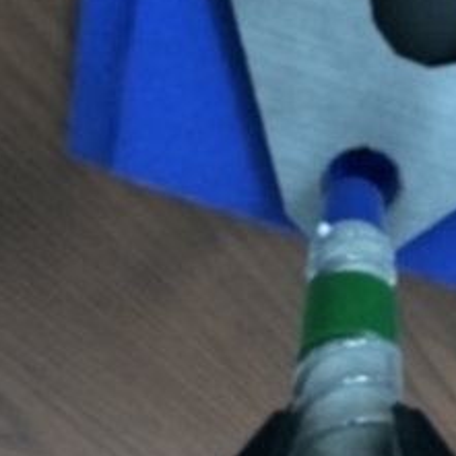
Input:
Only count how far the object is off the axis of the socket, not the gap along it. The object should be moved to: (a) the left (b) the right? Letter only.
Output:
b

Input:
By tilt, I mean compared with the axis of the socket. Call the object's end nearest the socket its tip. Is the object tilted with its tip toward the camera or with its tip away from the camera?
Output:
It's tilted 11.1° with its tip toward the camera.

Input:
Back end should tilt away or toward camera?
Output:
toward
